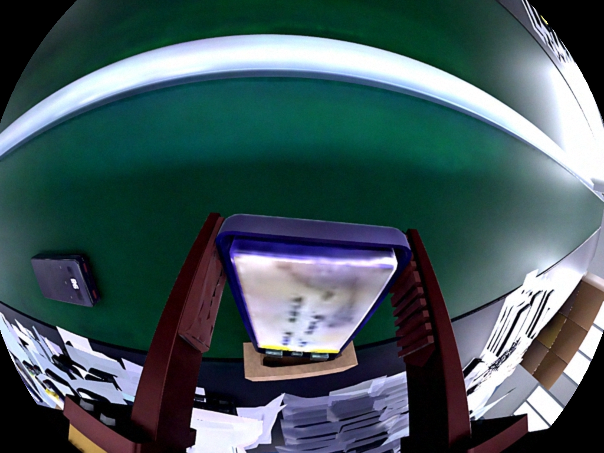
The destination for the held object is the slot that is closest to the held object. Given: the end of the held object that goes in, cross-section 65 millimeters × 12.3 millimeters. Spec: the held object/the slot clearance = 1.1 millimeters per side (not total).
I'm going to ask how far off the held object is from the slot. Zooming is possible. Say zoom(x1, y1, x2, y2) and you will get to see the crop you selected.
zoom(200, 160, 420, 380)
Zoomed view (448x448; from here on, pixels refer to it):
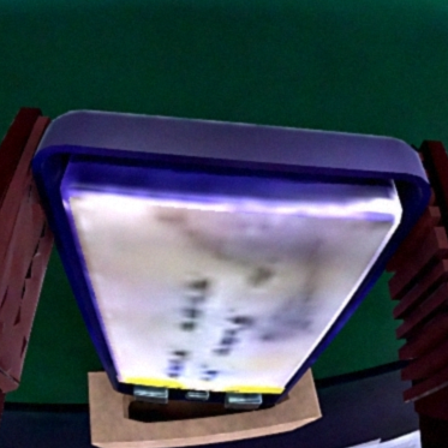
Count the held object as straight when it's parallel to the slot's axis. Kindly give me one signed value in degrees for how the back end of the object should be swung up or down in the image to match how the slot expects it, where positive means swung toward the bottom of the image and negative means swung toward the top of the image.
+4°
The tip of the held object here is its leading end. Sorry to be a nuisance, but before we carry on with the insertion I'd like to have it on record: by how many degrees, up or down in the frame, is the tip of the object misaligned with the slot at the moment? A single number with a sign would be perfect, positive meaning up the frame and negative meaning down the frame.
-4°
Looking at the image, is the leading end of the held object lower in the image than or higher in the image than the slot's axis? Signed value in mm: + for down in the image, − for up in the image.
-2.5
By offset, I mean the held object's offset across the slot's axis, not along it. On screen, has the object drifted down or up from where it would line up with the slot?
Up
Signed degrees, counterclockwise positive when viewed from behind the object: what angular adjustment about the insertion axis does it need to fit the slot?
+11
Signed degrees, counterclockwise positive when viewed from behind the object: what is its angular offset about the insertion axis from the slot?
-11
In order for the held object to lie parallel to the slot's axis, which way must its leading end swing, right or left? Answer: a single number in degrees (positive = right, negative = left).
0
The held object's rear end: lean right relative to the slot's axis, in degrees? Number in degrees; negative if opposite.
0
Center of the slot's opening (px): (206, 400)
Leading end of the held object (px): (196, 394)
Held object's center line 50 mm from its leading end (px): (204, 354)
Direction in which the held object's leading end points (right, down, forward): [-0.07, 0.74, 0.67]
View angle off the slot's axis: 10°
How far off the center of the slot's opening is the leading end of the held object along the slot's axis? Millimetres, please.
Unclear from nearly end-on: probably 0 to 17 mm. A look from the side would settle it.
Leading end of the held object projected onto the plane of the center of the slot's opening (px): (196, 394)
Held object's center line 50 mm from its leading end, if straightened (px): (205, 365)
